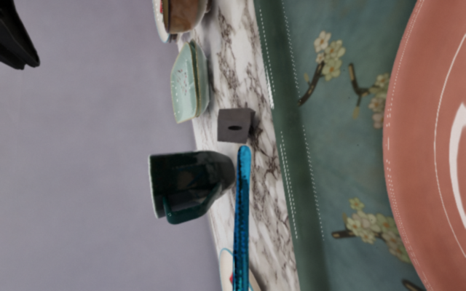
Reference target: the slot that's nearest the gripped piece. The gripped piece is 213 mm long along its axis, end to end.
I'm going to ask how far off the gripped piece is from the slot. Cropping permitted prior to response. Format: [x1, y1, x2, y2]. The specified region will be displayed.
[190, 90, 290, 190]
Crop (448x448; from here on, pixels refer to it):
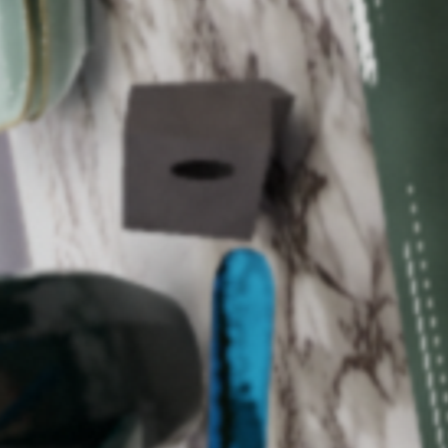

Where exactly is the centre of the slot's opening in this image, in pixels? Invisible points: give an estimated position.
(202, 170)

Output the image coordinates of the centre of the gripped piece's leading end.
(244, 249)

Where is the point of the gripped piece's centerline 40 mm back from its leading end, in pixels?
(243, 408)

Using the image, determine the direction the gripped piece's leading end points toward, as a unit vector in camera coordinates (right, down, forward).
[0.06, -0.65, 0.76]

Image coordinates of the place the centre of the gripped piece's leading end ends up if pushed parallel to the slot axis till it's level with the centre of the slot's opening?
(245, 168)

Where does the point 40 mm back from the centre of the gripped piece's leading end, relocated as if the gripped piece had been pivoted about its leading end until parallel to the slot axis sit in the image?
(242, 428)

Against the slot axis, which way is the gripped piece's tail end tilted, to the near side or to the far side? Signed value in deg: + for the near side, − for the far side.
9

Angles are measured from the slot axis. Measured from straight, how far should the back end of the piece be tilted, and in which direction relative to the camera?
9°, away from the camera
